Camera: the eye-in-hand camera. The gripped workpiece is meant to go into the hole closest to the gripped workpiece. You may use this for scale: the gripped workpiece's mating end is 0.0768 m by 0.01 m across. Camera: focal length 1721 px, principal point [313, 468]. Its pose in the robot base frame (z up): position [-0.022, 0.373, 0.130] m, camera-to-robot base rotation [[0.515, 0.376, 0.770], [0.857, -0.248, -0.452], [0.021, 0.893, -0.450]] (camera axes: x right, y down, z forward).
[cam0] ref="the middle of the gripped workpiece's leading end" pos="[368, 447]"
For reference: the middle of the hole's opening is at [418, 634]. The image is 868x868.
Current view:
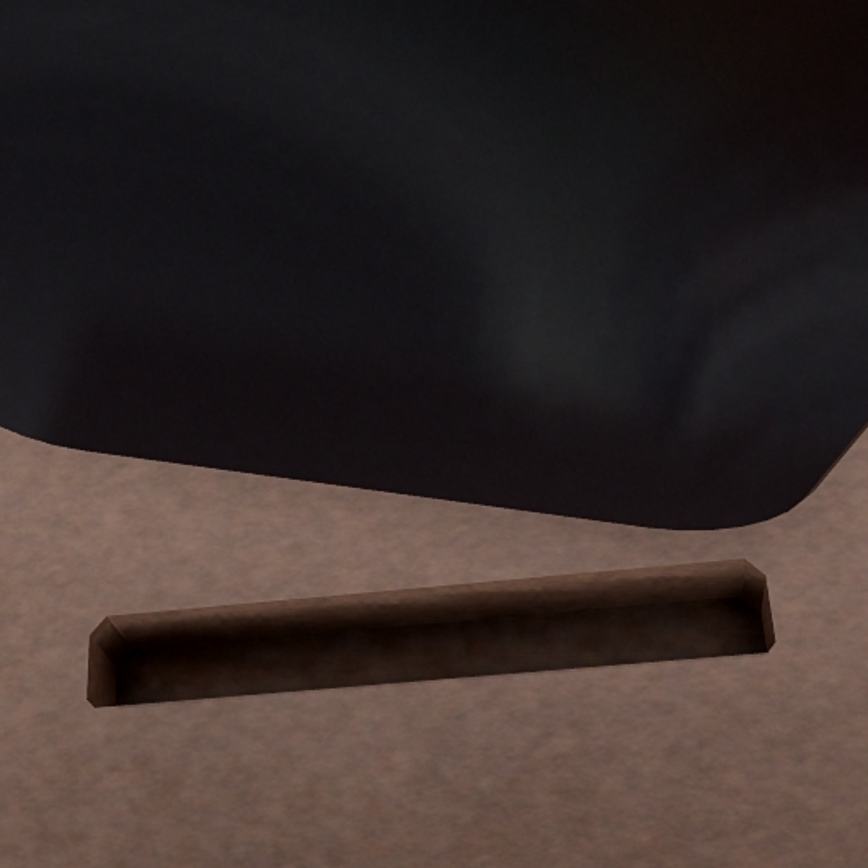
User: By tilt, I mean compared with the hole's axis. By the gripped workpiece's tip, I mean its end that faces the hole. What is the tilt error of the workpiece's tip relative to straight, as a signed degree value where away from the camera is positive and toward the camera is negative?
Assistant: +8°
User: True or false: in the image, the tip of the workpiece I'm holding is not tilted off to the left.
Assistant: False
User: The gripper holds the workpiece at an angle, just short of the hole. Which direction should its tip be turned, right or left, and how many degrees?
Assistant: Right, 12 degrees
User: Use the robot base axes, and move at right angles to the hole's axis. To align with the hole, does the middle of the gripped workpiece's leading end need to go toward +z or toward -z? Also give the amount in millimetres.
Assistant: +z, 4 mm
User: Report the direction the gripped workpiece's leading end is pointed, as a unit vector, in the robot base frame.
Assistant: [0.83, -0.55, -0.07]
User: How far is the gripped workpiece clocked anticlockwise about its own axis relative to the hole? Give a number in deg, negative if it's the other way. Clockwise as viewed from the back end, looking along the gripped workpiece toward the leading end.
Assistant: -9
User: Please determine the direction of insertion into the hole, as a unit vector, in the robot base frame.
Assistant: [0.94, -0.35, 0.00]
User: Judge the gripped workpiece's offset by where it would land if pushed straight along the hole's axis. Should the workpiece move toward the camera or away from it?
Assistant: toward
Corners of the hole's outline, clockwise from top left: [90, 617], [763, 556], [777, 652], [86, 708]
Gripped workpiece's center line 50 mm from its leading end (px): [425, 154]
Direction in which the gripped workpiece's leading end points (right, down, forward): [-0.05, 0.39, 0.92]
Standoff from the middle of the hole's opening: 39 mm
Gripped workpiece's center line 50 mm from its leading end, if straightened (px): [255, 122]
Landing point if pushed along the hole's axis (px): [421, 600]
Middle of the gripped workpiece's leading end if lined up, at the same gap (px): [363, 486]
